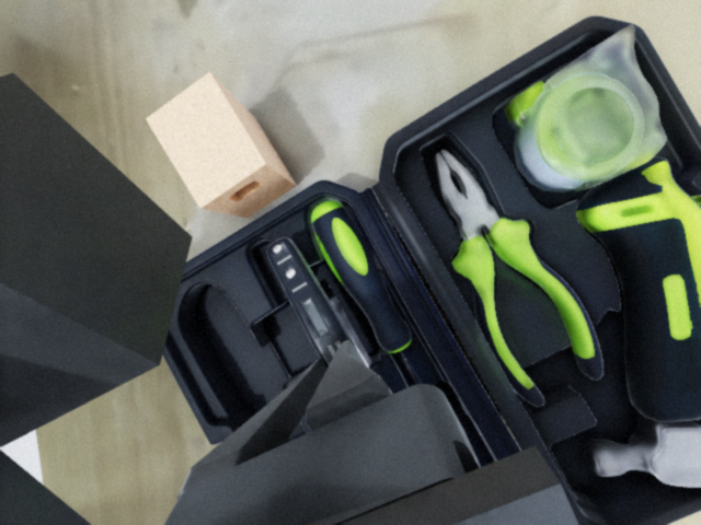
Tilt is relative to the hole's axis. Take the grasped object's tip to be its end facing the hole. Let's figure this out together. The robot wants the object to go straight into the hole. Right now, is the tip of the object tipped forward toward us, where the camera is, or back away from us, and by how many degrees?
Back away from us, 8.0 degrees.
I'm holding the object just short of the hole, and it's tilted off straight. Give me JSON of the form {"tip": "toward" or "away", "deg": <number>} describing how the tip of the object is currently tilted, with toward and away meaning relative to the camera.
{"tip": "away", "deg": 8.0}
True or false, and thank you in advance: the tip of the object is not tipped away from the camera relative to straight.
False
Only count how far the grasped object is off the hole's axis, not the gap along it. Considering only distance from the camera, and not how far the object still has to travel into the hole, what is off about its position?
It is too close to the camera
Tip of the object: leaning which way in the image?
Right
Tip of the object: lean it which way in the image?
Left
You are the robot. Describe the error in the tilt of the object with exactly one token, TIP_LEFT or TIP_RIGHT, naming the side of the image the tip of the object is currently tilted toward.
TIP_RIGHT
